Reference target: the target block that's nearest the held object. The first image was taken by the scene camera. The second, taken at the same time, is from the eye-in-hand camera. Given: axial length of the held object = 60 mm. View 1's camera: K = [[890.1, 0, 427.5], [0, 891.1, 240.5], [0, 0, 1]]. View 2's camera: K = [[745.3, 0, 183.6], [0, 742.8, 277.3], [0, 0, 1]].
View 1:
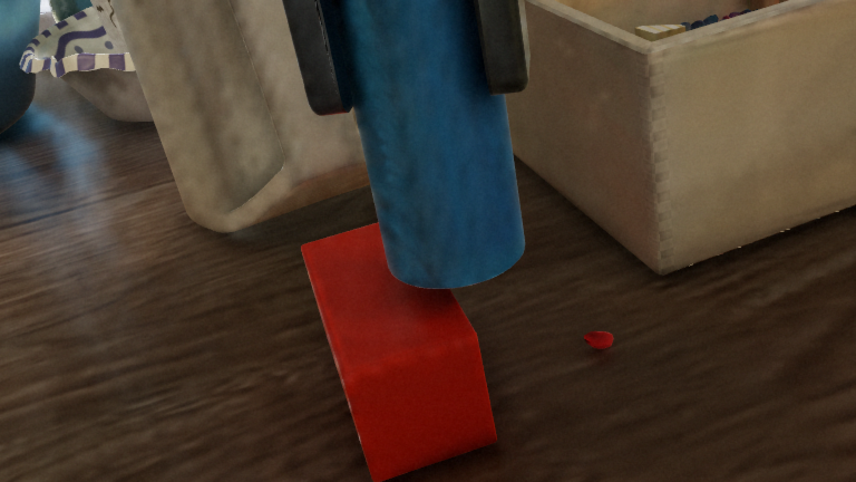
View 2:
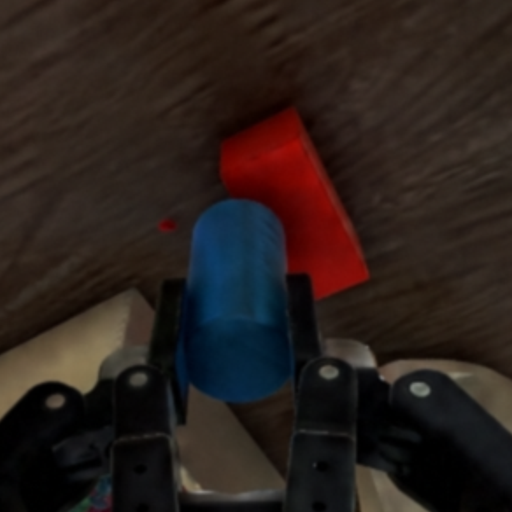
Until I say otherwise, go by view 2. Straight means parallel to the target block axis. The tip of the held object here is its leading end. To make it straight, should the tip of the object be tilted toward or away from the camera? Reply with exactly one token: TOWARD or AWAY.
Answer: AWAY

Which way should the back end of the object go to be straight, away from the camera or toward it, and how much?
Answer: Toward the camera, 3 degrees.

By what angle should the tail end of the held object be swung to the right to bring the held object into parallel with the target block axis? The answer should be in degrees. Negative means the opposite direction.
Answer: 0

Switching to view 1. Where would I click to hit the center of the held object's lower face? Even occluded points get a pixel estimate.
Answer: [456, 255]

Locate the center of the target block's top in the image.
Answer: [378, 283]

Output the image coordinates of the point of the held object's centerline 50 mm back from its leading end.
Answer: [415, 21]

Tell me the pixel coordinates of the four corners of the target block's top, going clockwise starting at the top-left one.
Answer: [298, 244], [406, 212], [478, 332], [341, 375]

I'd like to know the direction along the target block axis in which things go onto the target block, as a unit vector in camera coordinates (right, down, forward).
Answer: [0.18, 0.85, 0.49]

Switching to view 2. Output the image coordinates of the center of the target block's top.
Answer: [297, 229]

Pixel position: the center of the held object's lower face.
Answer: [238, 237]

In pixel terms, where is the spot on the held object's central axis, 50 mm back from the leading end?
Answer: [236, 338]

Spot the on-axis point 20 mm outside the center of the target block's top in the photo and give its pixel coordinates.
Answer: [300, 260]

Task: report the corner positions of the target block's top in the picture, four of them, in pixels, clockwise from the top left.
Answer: [218, 175], [299, 137], [370, 279], [294, 309]

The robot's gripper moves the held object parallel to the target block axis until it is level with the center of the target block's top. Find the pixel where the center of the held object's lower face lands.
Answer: [238, 228]

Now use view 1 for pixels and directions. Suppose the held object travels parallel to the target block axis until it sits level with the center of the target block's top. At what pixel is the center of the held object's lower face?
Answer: [461, 280]

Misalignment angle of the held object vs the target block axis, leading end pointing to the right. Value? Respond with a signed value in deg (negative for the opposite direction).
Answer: -1
